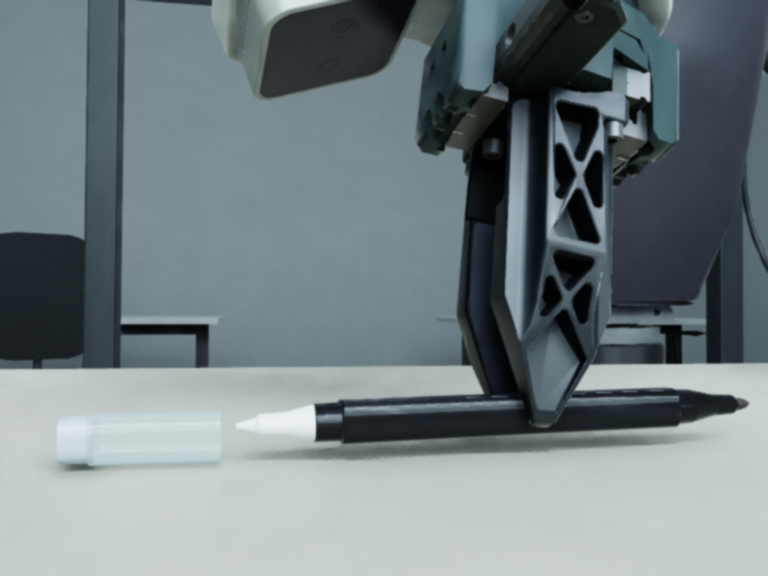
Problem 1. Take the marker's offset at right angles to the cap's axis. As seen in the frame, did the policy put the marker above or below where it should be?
Above

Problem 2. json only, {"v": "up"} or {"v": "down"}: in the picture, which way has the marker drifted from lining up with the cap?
{"v": "up"}

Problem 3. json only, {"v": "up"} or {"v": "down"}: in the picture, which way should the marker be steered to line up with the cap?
{"v": "down"}
